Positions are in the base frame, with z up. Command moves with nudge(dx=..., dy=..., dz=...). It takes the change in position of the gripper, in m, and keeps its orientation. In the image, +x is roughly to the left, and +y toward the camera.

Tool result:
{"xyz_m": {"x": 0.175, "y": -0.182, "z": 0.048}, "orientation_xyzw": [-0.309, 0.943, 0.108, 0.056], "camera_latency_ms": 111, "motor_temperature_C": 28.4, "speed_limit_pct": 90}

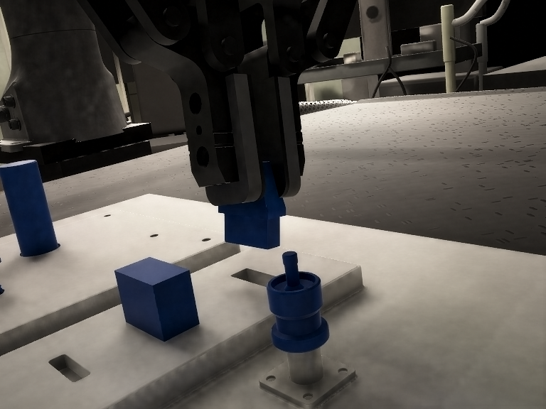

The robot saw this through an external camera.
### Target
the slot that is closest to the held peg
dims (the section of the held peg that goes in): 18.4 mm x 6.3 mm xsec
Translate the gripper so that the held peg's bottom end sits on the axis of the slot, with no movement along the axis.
nudge(dx=0.000, dy=0.000, dz=0.000)
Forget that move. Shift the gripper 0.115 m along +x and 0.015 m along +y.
nudge(dx=0.115, dy=0.015, dz=0.000)
